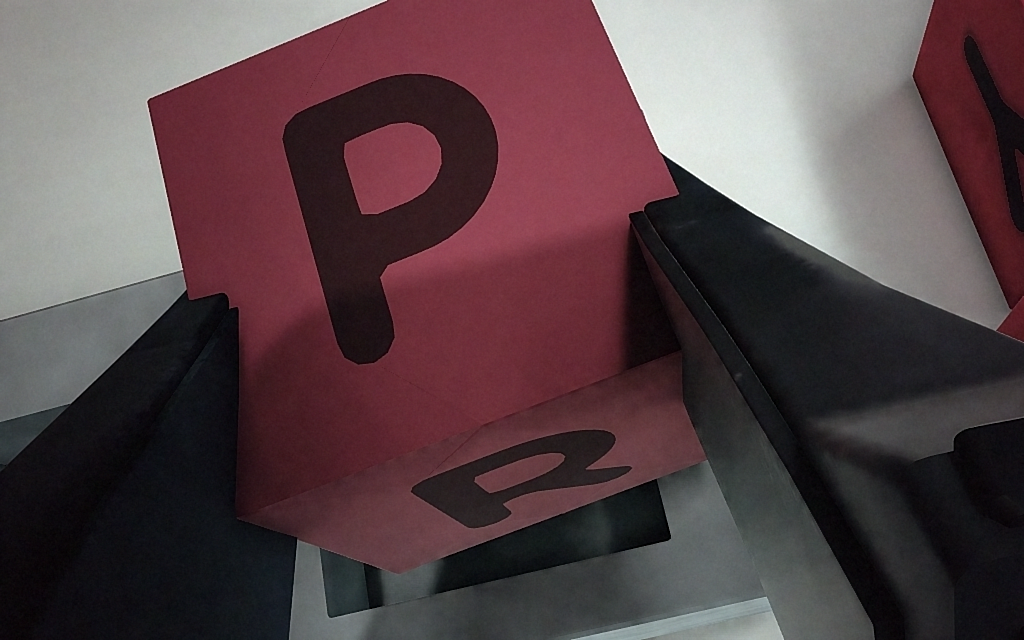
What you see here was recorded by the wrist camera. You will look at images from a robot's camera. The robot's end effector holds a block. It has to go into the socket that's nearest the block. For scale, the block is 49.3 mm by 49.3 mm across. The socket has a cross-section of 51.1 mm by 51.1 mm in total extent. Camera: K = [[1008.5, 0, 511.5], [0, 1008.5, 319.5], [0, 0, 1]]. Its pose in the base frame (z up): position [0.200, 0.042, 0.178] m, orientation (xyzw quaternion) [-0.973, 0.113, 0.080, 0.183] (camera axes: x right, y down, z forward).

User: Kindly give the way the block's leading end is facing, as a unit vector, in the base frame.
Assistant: [0.00, 0.00, -1.00]

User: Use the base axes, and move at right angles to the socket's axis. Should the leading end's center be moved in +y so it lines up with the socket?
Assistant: No

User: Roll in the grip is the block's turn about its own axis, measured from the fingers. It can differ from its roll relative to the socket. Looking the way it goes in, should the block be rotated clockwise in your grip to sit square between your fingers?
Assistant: Yes

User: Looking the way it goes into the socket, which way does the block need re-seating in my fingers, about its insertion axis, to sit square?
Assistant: Clockwise

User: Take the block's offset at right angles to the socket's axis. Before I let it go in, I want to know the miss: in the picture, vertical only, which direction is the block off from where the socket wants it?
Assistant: Up

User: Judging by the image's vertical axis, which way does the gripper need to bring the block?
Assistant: Down

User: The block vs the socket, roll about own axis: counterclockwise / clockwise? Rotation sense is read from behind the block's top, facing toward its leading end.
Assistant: Counterclockwise

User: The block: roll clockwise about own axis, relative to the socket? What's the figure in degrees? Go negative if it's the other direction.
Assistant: -7

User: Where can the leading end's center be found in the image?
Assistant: [509, 352]

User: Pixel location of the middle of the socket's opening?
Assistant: [465, 411]

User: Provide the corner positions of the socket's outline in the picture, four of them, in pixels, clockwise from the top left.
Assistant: [289, 302], [591, 221], [671, 539], [328, 618]

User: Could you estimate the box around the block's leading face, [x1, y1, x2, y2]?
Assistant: [313, 151, 738, 576]

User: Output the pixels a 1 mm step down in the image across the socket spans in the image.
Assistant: 6.4

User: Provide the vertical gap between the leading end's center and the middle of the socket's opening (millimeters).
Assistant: 8.9 mm

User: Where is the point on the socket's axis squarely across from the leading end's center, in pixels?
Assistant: [450, 395]

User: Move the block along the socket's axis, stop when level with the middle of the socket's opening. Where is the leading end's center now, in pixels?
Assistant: [521, 370]

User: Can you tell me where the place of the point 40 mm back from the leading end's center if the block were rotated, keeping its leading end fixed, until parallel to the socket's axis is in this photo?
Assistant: [435, 238]
